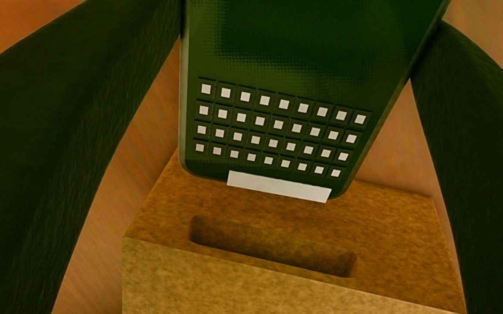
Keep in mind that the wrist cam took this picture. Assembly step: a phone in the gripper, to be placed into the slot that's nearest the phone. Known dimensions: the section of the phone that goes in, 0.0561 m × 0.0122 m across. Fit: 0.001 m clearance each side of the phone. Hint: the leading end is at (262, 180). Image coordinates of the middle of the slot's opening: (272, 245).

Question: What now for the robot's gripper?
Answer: Tilt the phone's tail end 12 deg farther from the camera, pivoting on its leading end. Turn it 5 deg clockwise, as seen from its tail end. Move the phone 8 mm right and 12 mm closer to the camera. Then slide it straight in.
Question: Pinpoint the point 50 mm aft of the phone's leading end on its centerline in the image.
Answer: (293, 50)
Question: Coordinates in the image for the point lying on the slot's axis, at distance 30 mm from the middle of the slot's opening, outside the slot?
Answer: (291, 172)
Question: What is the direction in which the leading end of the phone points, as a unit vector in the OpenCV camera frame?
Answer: [-0.16, 0.67, 0.72]
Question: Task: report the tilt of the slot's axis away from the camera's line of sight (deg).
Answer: 47 deg
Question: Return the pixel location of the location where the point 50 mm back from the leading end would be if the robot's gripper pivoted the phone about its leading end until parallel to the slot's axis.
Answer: (295, 33)
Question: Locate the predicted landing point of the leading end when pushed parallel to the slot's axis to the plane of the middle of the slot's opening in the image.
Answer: (254, 216)
